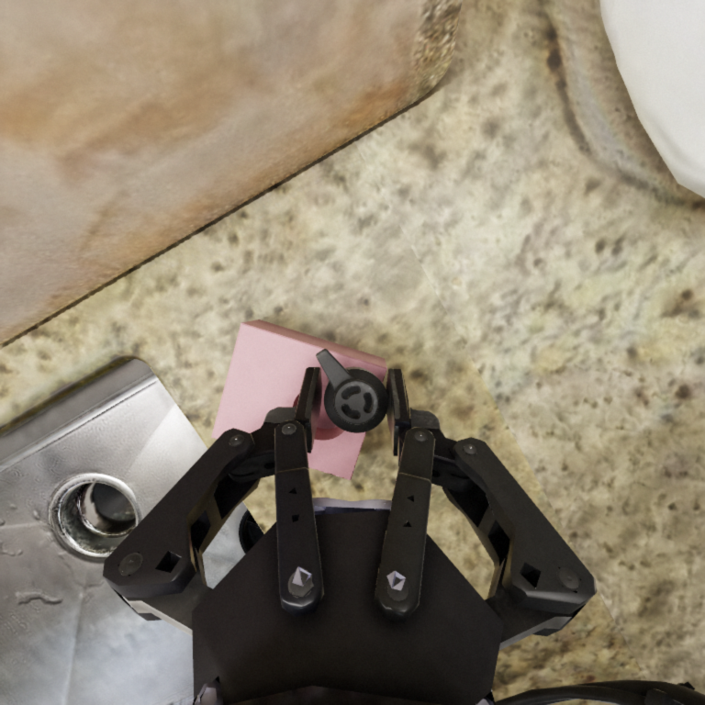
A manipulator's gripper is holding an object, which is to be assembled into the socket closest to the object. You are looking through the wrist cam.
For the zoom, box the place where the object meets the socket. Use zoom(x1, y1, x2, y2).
zoom(230, 260, 480, 510)
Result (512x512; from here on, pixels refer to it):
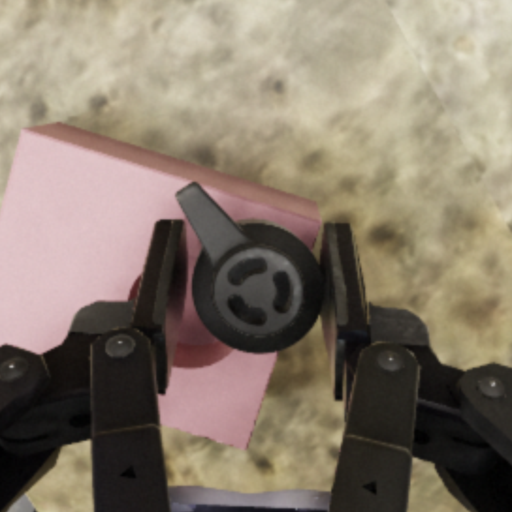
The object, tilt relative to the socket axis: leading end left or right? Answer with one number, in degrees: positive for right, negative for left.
-2
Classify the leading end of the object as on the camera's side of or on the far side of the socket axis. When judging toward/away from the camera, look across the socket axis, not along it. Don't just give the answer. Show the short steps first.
Leading end at [254, 276], socket at [187, 312]
Gap along the axis ≈ 3.3 mm
Pushed straight in, it lands at [255, 273]
Its miss has a component of 56.0 px towards the camera
Scale that way ≈ 3.6 px/mm
Offset = 56.0 / 3.6 = 15.6 mm
So: camera's side
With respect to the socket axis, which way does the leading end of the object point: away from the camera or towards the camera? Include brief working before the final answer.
Leading end at [254, 276]
30 mm back along its center line: [260, 289]
If it were straight, that would be at [250, 310]
The difference has a component of 22.4 px towards the camera
At about 4.34 px/mm, that's 22.4 / 4.34 = 5.2 mm
Its rear end leans asin(5.2 / 30) = 10° that way, so its leading end points away from the camera
So: away
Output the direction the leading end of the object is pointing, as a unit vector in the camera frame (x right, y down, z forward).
[-0.04, 0.02, 1.00]
